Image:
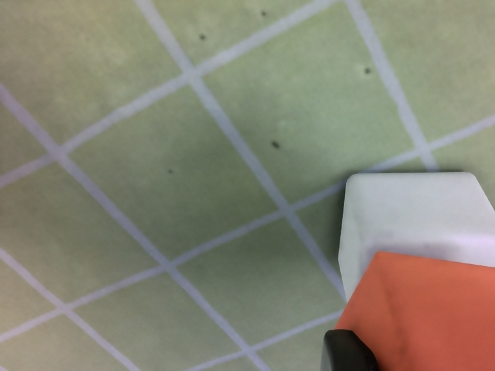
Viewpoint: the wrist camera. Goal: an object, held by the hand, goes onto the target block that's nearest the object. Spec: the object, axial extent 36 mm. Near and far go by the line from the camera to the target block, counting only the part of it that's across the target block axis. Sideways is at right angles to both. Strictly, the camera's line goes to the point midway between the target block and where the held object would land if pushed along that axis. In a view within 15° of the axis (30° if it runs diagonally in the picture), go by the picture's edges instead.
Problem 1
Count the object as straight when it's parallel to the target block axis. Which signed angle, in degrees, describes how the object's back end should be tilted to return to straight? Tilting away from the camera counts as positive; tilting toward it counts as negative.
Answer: -4°
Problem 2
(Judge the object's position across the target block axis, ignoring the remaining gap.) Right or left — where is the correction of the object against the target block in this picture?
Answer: Right
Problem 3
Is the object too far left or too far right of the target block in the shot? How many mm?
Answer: Left, 3.0 mm
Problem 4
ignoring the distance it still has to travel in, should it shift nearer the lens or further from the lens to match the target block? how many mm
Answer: further from the lens, 8.1 mm
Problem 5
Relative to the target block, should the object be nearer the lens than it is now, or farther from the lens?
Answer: Farther
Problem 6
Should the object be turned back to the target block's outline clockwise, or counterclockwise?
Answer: counterclockwise
